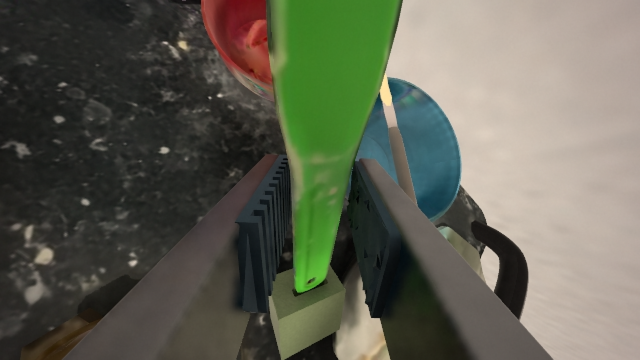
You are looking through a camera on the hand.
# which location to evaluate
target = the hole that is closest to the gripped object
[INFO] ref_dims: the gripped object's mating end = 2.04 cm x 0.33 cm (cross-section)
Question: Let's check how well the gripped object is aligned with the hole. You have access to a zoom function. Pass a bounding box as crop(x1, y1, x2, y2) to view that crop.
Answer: crop(210, 150, 380, 320)
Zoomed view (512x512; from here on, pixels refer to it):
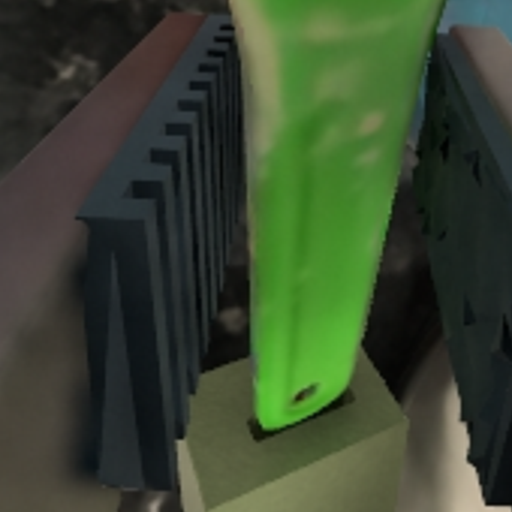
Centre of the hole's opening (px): (302, 409)
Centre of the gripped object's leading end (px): (303, 410)
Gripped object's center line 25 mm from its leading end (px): (310, 349)
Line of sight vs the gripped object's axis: 21.7°
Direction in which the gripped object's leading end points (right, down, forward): [-0.08, 0.76, 0.64]
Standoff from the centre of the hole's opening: 2.7 mm
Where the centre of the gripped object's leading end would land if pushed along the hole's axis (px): (303, 419)

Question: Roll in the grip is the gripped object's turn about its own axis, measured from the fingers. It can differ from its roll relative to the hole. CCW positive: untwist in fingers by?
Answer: -28.7°

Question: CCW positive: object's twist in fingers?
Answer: +28.7°

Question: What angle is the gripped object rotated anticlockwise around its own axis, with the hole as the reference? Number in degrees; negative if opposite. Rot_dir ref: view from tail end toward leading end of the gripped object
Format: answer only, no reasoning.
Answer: +2.2

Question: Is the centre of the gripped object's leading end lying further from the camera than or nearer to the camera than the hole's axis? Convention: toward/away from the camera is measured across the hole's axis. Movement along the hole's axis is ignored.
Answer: Nearer

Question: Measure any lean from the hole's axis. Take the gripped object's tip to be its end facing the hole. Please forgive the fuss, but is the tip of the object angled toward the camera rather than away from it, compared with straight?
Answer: No

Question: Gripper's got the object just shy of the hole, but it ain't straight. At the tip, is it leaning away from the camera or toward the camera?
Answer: Away

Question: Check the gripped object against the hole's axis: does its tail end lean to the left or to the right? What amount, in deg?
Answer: 1.7° right
